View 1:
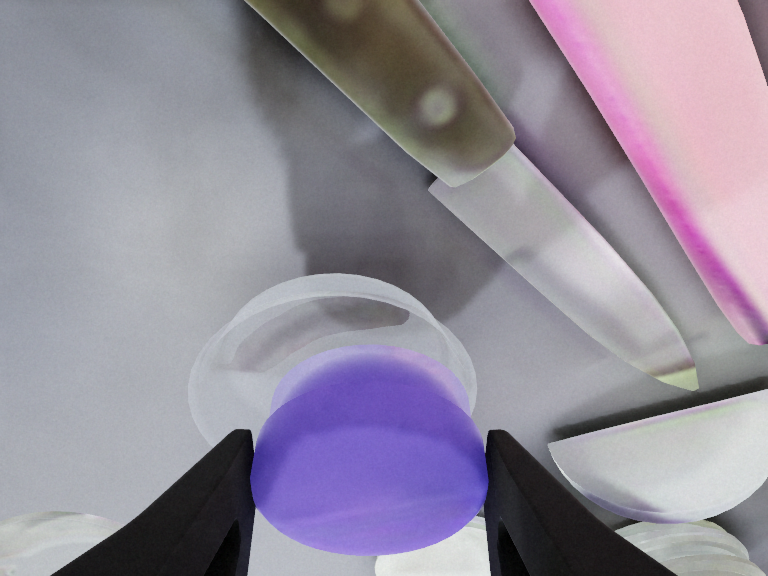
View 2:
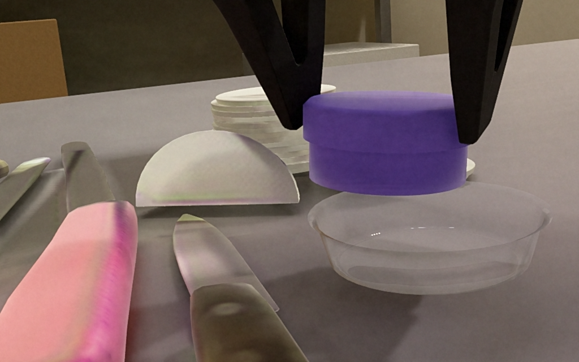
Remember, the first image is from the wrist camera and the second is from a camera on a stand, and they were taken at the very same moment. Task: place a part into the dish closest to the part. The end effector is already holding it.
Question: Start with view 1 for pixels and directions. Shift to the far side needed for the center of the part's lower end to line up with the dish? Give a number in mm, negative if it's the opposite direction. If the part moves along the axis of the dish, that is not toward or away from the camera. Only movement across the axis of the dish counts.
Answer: 8

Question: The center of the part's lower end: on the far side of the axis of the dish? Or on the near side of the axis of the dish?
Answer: near side

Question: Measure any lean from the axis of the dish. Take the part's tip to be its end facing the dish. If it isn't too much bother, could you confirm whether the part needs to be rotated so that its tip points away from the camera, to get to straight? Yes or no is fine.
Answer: Yes

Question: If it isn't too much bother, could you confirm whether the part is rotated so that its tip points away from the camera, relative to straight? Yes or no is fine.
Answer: No
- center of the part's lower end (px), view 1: (370, 413)
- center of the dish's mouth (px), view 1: (334, 401)
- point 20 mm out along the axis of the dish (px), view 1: (334, 482)
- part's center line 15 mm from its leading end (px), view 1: (369, 481)
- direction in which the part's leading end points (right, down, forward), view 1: [0.00, -0.65, 0.76]
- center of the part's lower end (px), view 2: (386, 176)
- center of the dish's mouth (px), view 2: (426, 211)
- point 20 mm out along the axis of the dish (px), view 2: (424, 133)
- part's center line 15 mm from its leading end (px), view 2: (388, 114)
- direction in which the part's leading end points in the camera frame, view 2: [0.00, 0.97, 0.24]
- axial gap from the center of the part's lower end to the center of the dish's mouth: 11 mm
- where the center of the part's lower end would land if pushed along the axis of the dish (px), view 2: (388, 218)
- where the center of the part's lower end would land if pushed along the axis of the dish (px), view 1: (368, 372)
